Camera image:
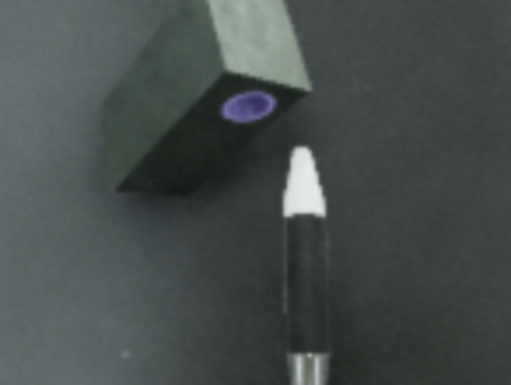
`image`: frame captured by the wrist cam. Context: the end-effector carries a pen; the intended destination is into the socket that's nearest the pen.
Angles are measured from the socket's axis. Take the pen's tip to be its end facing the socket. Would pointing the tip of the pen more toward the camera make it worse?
Yes

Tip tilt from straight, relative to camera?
6.6° toward the camera.

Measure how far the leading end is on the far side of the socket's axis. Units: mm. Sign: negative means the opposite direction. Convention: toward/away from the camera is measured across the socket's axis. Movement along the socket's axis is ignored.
-1.9

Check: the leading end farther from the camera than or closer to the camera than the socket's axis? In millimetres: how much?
1.9 mm closer

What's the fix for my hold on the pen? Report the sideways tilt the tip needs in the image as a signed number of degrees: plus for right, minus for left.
-10.9°

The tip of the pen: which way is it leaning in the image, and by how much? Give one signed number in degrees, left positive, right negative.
-10.9°

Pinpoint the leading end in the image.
[301, 149]

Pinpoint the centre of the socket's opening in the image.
[248, 107]

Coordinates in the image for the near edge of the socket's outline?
[245, 96]

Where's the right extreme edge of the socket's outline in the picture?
[269, 102]

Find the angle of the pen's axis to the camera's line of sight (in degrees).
69.3

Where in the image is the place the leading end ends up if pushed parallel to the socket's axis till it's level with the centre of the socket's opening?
[286, 94]

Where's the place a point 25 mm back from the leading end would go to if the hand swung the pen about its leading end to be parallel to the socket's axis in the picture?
[324, 237]

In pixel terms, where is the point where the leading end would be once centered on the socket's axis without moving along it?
[262, 162]
